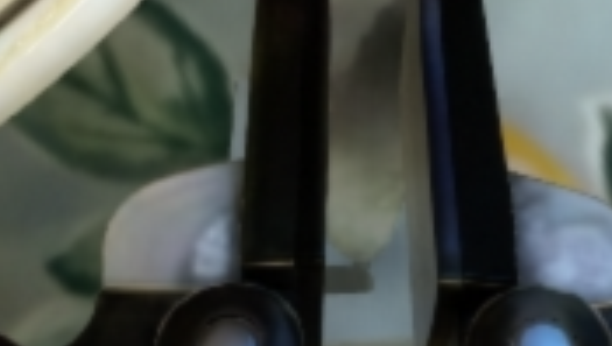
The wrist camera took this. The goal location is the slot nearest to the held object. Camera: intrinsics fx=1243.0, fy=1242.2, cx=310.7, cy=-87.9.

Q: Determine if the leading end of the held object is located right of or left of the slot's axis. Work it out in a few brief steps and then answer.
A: Leading end at (361, 259), slot at (316, 280)
Gap along the axis ≈ 0.3 mm
Pushed straight in, it lands at (361, 260)
Its miss has a component of 47.2 px right
Scale that way ≈ 7.51 px/mm
Offset = 47.2 / 7.51 = 6.3 mm
So: right
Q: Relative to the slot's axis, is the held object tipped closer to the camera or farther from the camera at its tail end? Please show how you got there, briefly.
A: Leading end at (361, 259)
30 mm back along its center line: (364, 117)
If it were straight, that would be at (345, 86)
The difference has a component of 29.4 px closer to the camera
At about 5.54 px/mm, that's 29.4 / 5.54 = 5.3 mm
Its tail end leans asin(5.3 / 30) = 10° that way, so its leading end points farther from the camera
So: closer
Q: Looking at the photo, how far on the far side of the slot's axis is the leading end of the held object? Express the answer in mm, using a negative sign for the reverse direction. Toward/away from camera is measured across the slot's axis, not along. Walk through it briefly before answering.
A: Leading end at (361, 259), slot at (316, 280)
Gap along the axis ≈ 0.3 mm
Pushed straight in, it lands at (361, 260)
Its miss has a component of 14.9 px farther from the camera
Scale that way ≈ 5.81 px/mm
Offset = 14.9 / 5.81 = 2.6 mm
So: +2.6
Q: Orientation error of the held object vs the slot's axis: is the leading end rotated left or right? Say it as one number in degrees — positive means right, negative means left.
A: -3
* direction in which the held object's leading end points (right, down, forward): [0.02, 0.74, 0.67]
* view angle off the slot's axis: 42°
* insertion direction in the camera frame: [0.09, 0.84, 0.53]
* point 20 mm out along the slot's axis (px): (302, 169)
